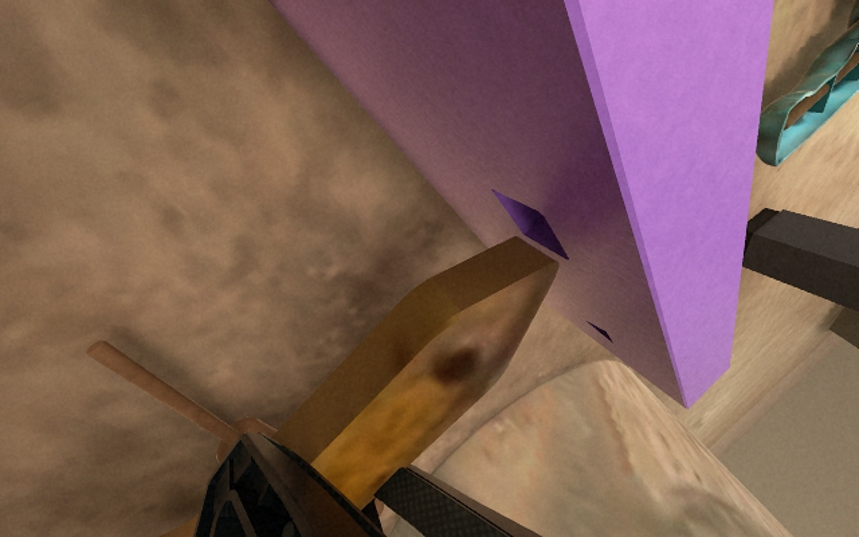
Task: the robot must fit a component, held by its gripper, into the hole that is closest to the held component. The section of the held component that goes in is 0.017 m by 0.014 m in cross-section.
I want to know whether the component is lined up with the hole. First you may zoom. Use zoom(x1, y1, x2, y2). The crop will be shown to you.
zoom(310, 90, 670, 450)
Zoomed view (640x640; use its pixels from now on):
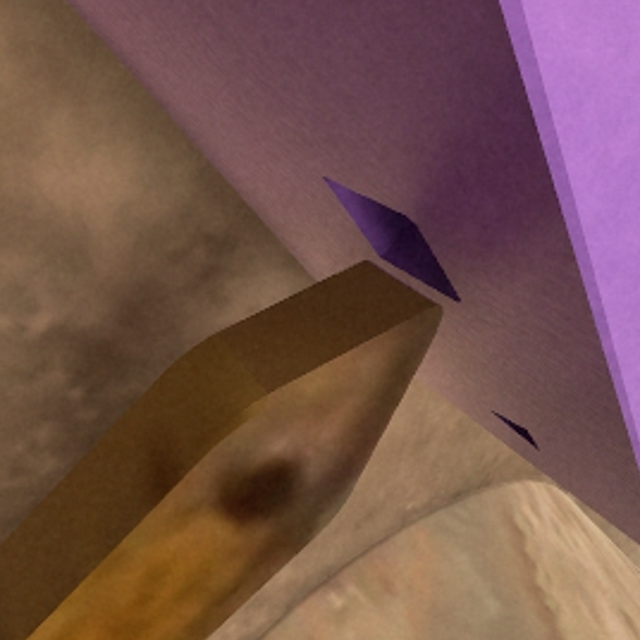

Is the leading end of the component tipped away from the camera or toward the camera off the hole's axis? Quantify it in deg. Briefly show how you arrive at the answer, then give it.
If it were straight, the component would be seen about 78° from end-on
It's seen about 80° from end-on
Its back end leans 80 - 78 = 2° away from the camera, so its leading end points toward the camera
So: Toward, 2 degrees

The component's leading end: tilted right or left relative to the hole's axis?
Right
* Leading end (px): (407, 284)
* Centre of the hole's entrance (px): (393, 241)
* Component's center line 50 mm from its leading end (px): (139, 559)
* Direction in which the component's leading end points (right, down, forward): [0.68, -0.73, -0.08]
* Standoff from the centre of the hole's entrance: 2.6 mm
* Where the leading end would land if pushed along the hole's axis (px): (421, 268)
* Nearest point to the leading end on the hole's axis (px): (379, 257)
